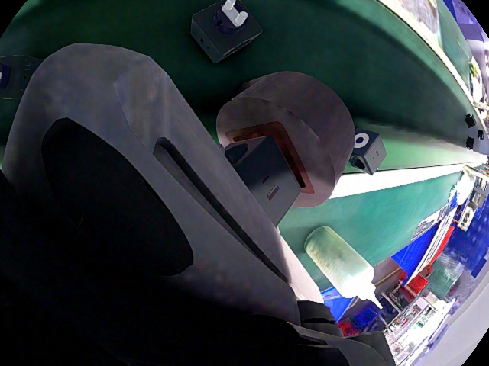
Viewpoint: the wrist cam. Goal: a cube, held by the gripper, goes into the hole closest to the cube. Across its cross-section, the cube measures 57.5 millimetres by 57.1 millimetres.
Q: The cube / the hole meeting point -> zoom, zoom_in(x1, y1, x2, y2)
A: zoom_in(190, 100, 340, 250)
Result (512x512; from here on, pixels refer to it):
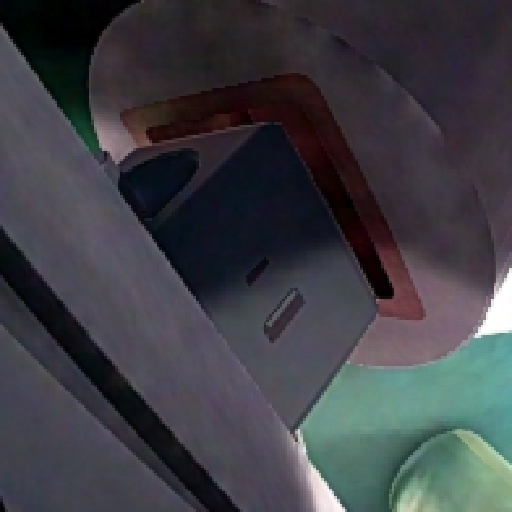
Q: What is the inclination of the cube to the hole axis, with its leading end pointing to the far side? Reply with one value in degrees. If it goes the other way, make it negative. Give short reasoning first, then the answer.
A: If it were straight, the cube would be seen about 58° from end-on
It's seen about 57° from end-on
Its rear end leans 58 - 57 = 1° to the near side, so its leading end points to the far side
Answer: 1
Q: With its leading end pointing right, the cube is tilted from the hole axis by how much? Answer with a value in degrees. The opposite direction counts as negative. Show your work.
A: Leading end at [258, 219]
20 mm back along its center line: [211, 271]
If it were straight, that would be at [212, 272]
The difference has a component of 1.1 px left
At about 4.13 px/mm, that's 1.1 / 4.13 = 0.3 mm
Its rear end leans asin(0.3 / 20) = 1° that way, so its leading end points right
Answer: 1
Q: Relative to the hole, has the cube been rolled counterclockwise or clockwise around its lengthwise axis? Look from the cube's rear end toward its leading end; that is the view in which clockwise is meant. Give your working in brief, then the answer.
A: Across its leading end, its midline runs from [204, 132] to [304, 296]
Matched to the hole, that would run from [206, 131] to [302, 296]
So it's rolled about 2° counterclockwise
Answer: counterclockwise
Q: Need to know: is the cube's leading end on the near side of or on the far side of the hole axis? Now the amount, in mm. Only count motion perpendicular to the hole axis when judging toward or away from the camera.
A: 2.3 mm to the far side
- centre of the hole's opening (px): [266, 209]
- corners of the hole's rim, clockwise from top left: [141, 128], [300, 101], [400, 301], [242, 282]
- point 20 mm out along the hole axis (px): [220, 262]
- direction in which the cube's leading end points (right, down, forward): [0.61, -0.67, 0.41]
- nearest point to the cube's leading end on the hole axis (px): [261, 215]
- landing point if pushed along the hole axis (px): [263, 213]
